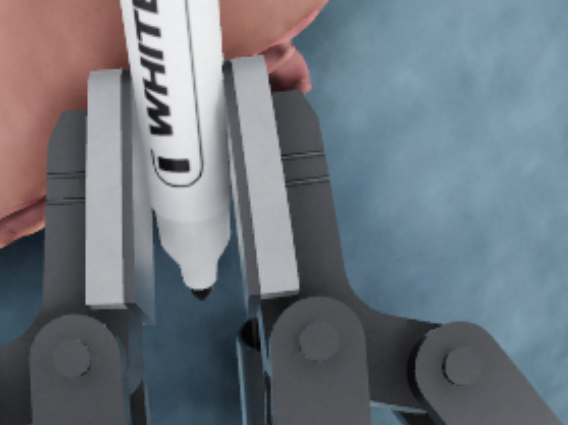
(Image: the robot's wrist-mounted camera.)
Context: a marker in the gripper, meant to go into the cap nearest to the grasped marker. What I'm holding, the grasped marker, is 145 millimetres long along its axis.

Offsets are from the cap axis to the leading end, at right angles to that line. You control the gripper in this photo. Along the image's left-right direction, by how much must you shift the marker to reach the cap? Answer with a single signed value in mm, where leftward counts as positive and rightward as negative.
-13 mm

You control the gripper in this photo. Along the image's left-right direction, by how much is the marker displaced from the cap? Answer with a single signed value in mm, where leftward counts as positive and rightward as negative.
+13 mm

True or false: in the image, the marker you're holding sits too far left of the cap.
True

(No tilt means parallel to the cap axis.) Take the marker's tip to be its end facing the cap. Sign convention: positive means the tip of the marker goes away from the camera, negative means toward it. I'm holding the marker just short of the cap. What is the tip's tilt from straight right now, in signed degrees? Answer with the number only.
14

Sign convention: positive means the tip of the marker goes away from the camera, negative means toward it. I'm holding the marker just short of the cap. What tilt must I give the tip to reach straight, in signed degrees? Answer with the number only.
-14

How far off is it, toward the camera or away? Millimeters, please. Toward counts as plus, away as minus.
+3 mm

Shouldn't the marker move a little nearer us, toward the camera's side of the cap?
No

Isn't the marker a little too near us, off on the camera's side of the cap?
Yes
